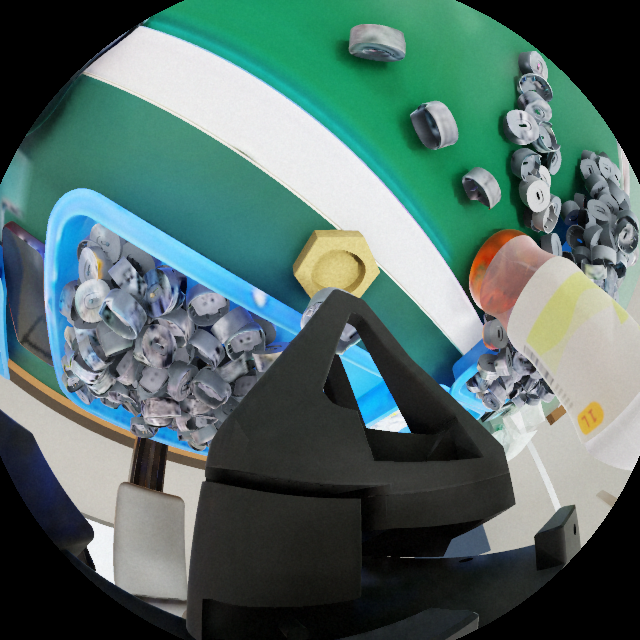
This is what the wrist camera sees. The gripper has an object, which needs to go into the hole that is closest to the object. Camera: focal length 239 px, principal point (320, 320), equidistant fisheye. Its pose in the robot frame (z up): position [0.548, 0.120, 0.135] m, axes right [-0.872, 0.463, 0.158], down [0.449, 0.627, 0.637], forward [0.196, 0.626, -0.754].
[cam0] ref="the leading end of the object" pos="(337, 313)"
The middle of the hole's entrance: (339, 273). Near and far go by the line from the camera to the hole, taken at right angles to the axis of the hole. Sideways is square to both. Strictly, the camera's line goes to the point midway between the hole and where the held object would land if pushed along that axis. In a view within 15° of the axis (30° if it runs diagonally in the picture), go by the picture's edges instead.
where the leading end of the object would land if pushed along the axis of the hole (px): (323, 273)

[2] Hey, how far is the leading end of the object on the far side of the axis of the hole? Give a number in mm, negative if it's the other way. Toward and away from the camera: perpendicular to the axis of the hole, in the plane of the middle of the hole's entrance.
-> -4.1

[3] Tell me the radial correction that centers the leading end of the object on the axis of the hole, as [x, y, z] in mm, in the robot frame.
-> [-7.9, 5.1, 0.0]

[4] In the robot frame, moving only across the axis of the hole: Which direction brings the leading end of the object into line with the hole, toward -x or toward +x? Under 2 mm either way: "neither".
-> -x

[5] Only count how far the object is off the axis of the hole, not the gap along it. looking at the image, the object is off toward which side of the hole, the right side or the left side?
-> the left side

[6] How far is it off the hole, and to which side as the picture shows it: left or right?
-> 8.4 mm to the left
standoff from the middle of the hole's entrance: 38.3 mm
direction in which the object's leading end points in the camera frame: [0.24, -0.54, 0.81]

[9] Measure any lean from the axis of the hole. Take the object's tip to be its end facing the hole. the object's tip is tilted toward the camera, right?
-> no

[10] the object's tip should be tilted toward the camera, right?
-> yes

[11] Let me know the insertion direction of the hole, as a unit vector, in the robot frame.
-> [0.00, 0.00, -1.00]

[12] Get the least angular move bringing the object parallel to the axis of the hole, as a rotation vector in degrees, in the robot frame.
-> [-16, -17, 0]
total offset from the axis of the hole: 9.4 mm
